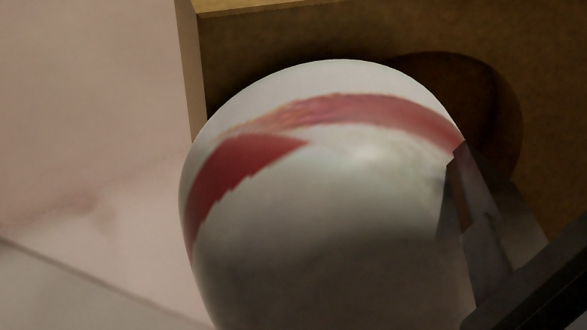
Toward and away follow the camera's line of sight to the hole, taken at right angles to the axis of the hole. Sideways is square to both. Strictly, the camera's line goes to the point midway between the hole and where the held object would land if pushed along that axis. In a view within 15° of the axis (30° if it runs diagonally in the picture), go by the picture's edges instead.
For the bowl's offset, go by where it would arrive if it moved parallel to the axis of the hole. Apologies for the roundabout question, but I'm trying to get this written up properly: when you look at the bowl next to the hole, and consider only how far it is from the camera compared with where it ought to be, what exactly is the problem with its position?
It's too close to the camera
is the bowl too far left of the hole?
yes
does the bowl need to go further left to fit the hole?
no
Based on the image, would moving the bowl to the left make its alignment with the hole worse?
Yes
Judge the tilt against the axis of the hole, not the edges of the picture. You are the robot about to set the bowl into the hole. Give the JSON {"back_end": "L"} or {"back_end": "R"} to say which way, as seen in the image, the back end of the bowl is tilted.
{"back_end": "L"}
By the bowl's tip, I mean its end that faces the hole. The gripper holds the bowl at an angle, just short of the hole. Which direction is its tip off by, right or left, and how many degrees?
Right, 2 degrees
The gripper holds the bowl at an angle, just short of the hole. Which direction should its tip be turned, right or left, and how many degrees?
Left, 2 degrees
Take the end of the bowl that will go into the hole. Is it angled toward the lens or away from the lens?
Away from the lens
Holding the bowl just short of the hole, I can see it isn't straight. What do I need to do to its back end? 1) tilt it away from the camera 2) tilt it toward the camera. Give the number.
1
